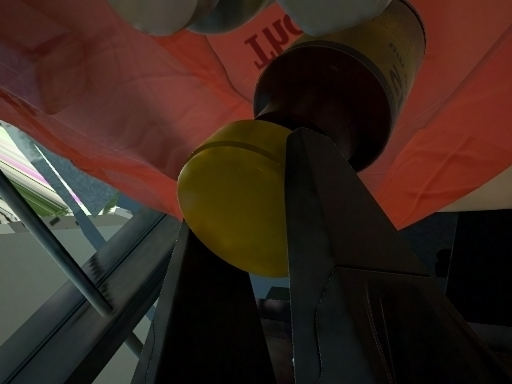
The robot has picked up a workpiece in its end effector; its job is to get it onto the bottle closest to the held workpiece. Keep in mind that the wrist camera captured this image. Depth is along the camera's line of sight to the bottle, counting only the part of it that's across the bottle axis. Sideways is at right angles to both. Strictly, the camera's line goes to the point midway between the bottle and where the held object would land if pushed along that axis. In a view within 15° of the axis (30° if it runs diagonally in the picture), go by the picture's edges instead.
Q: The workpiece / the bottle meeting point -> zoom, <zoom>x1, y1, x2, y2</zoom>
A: <zoom>140, 20, 360, 240</zoom>
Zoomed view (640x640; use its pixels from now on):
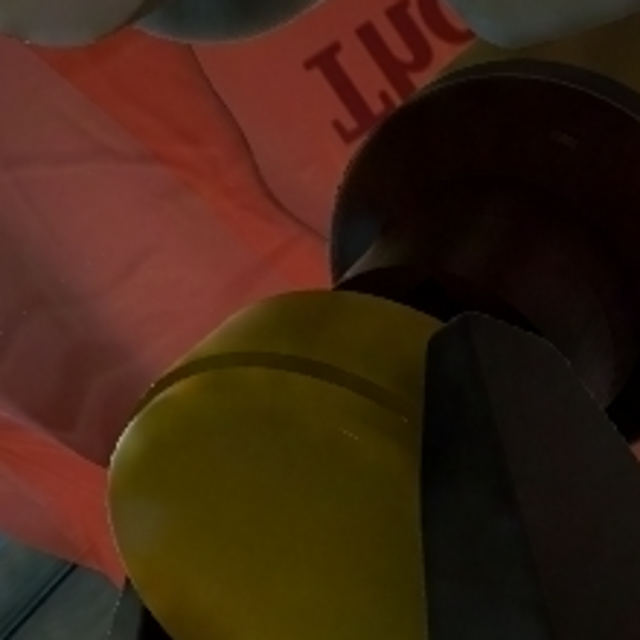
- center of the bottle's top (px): [430, 404]
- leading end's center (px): [373, 485]
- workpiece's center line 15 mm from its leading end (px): [296, 592]
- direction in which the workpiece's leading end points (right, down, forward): [0.44, -0.60, 0.67]
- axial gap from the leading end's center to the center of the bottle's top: 18 mm
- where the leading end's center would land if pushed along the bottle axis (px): [447, 384]
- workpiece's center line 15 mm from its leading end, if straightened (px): [295, 591]
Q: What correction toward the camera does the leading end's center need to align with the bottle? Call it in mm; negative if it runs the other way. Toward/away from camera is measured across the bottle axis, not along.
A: -3
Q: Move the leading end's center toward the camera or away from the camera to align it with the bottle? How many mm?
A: away, 3 mm
